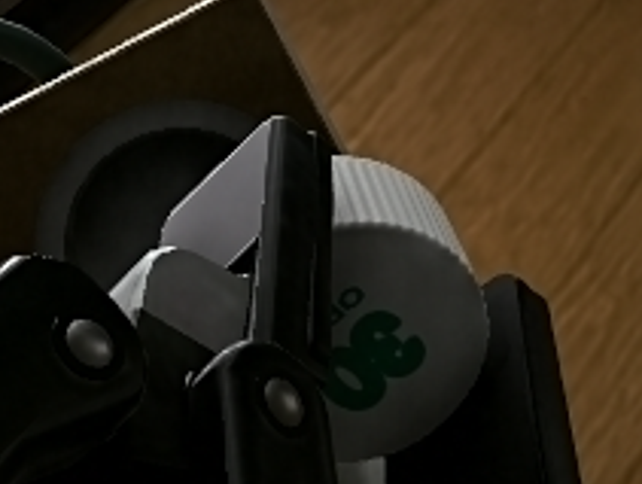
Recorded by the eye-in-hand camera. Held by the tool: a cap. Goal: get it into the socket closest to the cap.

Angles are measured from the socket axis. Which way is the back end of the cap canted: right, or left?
It's canted right.
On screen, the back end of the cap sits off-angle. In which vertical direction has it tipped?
Down
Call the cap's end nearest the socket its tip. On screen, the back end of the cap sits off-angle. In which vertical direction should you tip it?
Up
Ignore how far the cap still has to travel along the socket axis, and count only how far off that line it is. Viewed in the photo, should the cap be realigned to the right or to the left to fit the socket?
Left
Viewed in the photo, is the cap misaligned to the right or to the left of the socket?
Right
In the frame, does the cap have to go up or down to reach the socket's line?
It has to go down in the frame.
